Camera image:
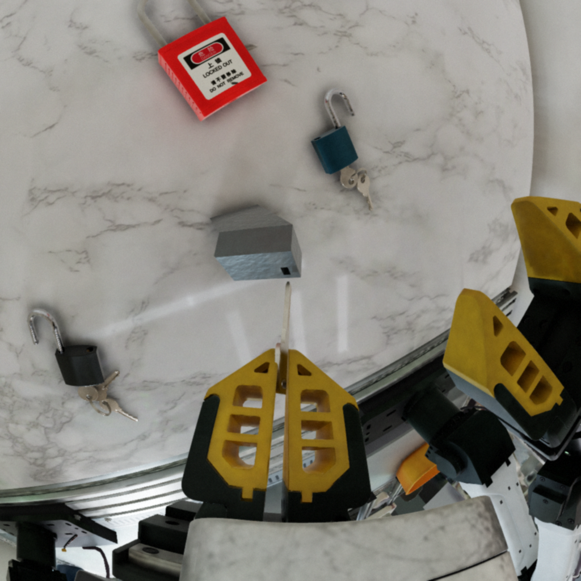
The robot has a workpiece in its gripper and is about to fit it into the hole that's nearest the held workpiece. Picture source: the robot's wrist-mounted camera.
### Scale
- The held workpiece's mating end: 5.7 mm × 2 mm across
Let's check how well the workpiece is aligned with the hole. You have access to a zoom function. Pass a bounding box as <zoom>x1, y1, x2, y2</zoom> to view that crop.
<zoom>240, 260, 340, 360</zoom>
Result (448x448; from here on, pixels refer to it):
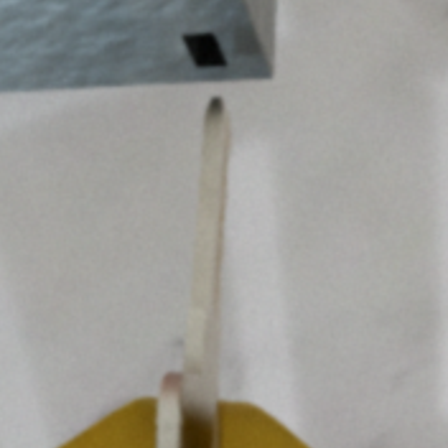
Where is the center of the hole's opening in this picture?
(204, 50)
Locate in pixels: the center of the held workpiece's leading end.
(219, 103)
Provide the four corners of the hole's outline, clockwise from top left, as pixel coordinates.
(180, 34), (213, 32), (228, 65), (196, 67)
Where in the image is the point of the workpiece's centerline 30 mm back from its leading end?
(200, 379)
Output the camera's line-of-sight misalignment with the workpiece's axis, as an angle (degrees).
66°
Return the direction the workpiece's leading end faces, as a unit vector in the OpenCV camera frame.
[0.06, -0.92, 0.38]
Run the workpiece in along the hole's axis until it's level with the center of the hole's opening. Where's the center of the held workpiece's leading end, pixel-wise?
(222, 62)
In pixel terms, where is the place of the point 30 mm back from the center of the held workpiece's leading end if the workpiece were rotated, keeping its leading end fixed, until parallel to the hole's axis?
(202, 376)
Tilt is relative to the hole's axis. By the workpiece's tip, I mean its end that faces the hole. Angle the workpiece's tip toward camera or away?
away
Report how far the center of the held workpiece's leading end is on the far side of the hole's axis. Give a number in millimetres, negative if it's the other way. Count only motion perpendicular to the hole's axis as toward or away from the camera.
2
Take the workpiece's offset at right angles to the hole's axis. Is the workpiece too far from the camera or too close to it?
Too far from the camera, by 2 mm.
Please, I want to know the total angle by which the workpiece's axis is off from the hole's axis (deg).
3°
